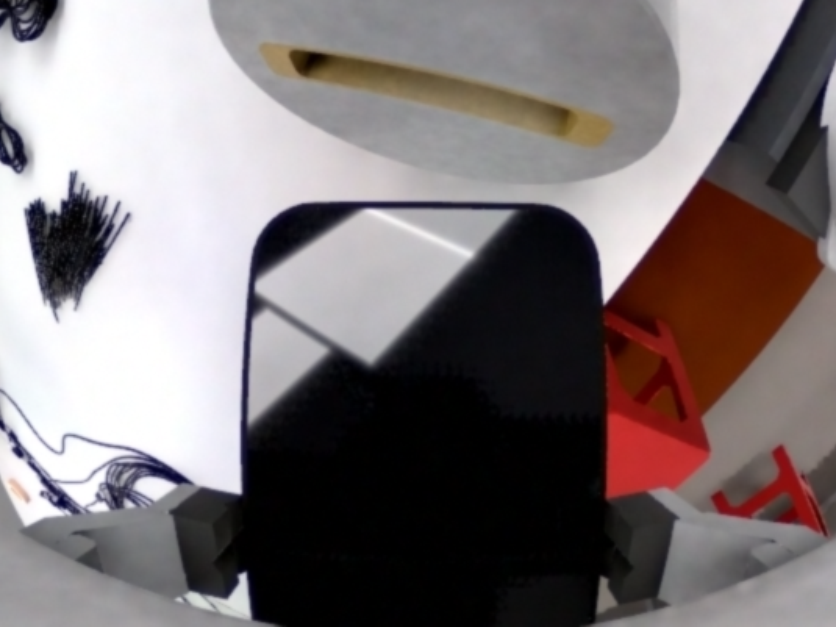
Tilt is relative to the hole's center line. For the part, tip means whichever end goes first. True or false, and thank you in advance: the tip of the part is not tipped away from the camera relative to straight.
False
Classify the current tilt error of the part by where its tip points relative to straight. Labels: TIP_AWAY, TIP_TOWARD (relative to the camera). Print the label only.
TIP_AWAY
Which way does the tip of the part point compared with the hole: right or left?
Left
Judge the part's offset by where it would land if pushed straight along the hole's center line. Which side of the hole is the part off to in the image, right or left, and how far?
Right, 7 mm
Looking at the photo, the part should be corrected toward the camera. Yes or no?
No
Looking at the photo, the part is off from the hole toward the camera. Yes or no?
Yes
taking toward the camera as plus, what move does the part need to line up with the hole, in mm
-7 mm
